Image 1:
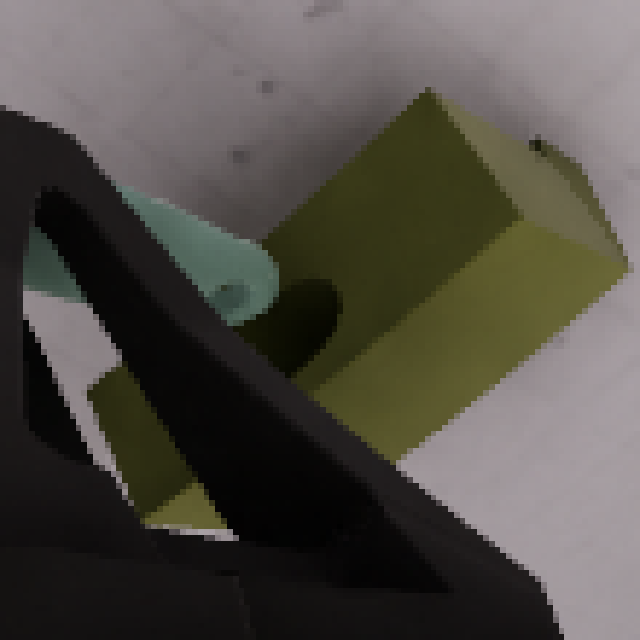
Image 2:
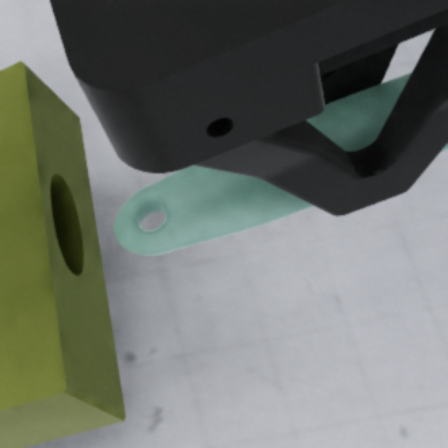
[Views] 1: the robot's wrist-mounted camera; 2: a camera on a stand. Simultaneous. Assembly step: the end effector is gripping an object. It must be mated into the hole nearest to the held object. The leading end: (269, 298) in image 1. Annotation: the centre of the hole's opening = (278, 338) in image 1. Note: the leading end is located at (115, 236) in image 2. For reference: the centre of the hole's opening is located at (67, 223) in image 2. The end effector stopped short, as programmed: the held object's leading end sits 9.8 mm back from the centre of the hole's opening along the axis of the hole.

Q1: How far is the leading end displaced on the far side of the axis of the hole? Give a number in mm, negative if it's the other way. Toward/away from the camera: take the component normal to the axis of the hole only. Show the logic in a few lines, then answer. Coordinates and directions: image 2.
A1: Image 2: leading end at (115, 236), hole at (67, 223)
Image 1: leading end at (269, 298), hole at (278, 338)
Let g be the gap along the axis, d the offset away from image 2's camera, and s the offset downward in image 2
s ≈ 5.7 mm
In image 2 it looks 8.1 mm out along the axis: 0.93 g + 0.37 d - 0.01 s = 8.1
In image 1 it looks 2.8 mm out along the axis: 0.59 g + 0.79 d - 0.16 s = 2.8
Solving: g = 9.8 mm, d = -2.6 mm
=> -2.6

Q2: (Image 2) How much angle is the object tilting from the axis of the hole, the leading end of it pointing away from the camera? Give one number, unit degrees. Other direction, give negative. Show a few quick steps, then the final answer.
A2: If it were straight, the object would be seen about 71° from end-on
It's seen about 82° from end-on
Its tail end leans 82 - 71 = 11° away from the camera, so its leading end points towards the camera
=> -11

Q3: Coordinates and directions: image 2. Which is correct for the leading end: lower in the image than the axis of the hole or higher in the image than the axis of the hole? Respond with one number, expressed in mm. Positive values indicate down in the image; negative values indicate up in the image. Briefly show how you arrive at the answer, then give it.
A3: Leading end at (115, 236), hole at (67, 223)
Gap along the axis ≈ 9.8 mm
Pushed straight in, it lands at (72, 251)
Its miss has a component of 27.9 px down in the image
Scale that way ≈ 4.91 px/mm
Offset = 27.9 / 4.91 = 5.7 mm
=> 5.7

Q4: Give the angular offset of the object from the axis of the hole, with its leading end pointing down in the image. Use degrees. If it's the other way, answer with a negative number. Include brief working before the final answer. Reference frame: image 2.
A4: Leading end at (115, 236)
50 mm back along its center line: (366, 135)
If it were straight, that would be at (371, 142)
The difference has a component of 7.7 px up in the image
At about 5.58 px/mm, that's 7.7 / 5.58 = 1.4 mm
Its tail end leans asin(1.4 / 50) = 2° that way, so its leading end points down in the image
=> 2
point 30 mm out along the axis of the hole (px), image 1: (142, 303)
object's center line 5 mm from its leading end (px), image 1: (242, 290)
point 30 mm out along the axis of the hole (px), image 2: (204, 171)
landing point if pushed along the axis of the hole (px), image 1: (308, 310)

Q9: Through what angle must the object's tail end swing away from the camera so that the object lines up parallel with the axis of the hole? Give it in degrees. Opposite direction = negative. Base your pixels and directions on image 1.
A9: -12

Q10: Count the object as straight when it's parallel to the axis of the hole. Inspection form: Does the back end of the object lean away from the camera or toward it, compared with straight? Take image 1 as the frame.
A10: The back end leans 12° away from the camera.

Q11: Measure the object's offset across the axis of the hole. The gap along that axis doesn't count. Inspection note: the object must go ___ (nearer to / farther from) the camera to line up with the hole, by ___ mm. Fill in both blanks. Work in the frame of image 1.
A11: Farther from, 3.7 mm

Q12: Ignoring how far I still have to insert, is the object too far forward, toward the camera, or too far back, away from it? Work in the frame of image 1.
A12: It's too far forward.
